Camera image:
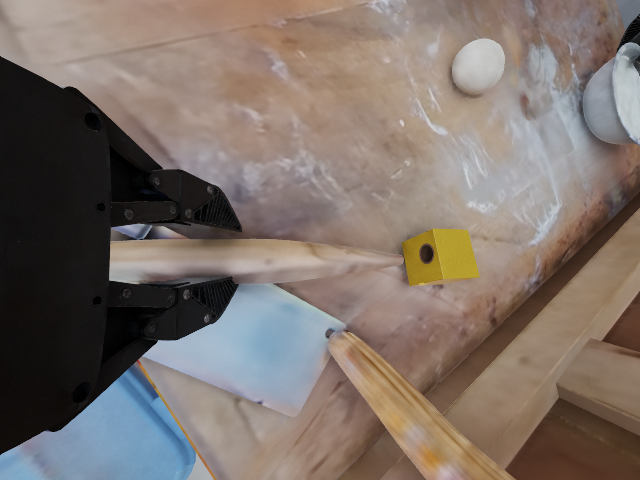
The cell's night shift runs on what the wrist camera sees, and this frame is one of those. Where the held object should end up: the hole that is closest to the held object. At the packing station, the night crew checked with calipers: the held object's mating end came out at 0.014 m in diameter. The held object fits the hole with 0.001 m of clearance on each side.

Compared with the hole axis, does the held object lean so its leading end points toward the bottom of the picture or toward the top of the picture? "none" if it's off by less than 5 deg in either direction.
none
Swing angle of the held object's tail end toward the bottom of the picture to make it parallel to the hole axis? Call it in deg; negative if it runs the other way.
0
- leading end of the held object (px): [402, 259]
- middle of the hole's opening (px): [426, 253]
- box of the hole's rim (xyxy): [420, 245, 432, 262]
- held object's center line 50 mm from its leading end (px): [353, 260]
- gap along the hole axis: 26.0 mm
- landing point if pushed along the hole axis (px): [425, 259]
